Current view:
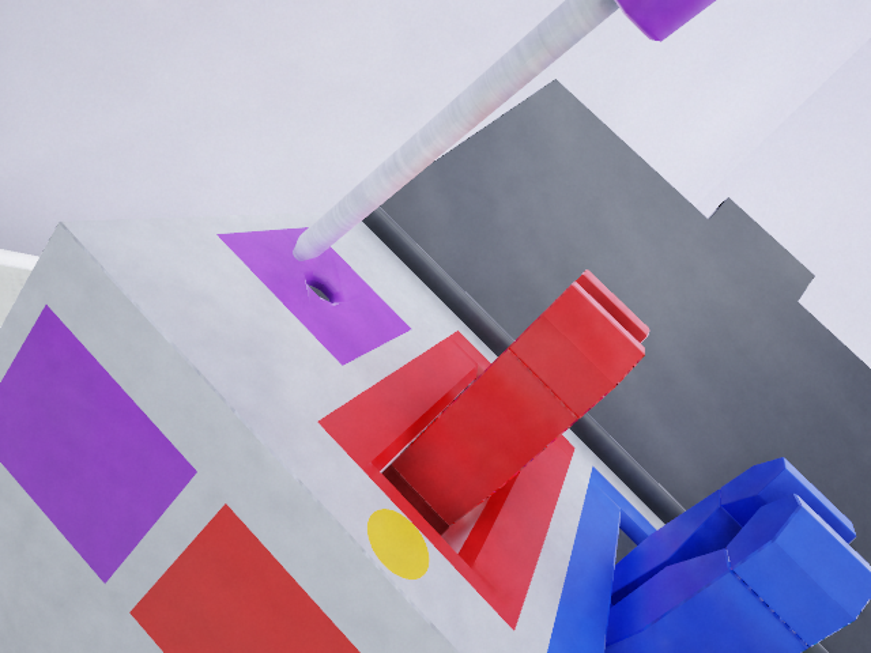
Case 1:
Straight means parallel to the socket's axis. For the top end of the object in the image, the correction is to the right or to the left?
left
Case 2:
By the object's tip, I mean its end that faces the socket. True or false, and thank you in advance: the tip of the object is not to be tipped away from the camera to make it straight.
True
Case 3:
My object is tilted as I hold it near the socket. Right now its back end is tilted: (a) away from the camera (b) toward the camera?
b
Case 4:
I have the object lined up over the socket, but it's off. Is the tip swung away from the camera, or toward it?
Away from the camera.
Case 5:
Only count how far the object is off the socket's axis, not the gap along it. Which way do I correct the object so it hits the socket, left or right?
right
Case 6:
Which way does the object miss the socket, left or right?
left
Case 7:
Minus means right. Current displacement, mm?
7.7 mm
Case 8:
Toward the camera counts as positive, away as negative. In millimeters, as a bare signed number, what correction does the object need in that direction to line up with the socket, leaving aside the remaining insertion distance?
-7.8
